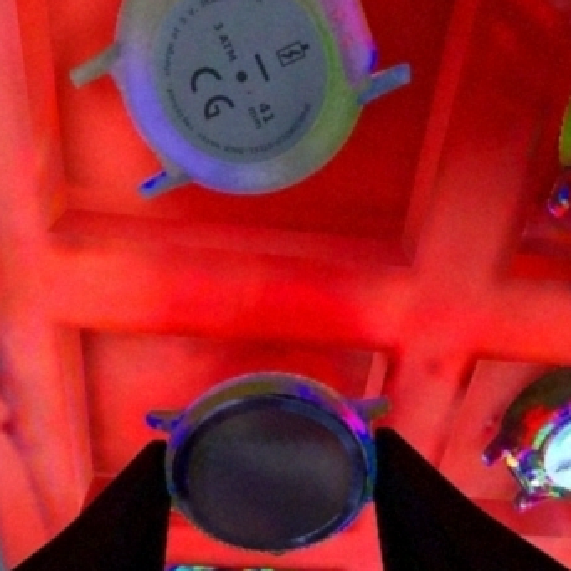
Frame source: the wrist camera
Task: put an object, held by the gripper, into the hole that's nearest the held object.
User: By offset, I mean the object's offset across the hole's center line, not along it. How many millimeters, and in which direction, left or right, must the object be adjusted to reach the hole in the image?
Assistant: 11.5 mm, left

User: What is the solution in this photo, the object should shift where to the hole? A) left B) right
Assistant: A

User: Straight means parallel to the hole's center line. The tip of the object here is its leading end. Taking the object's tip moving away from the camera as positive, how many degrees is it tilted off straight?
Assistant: 8°

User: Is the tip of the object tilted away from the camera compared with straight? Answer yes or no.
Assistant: yes

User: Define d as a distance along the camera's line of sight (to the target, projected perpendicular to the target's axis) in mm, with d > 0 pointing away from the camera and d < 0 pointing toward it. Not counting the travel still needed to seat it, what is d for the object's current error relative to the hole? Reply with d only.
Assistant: -5.1
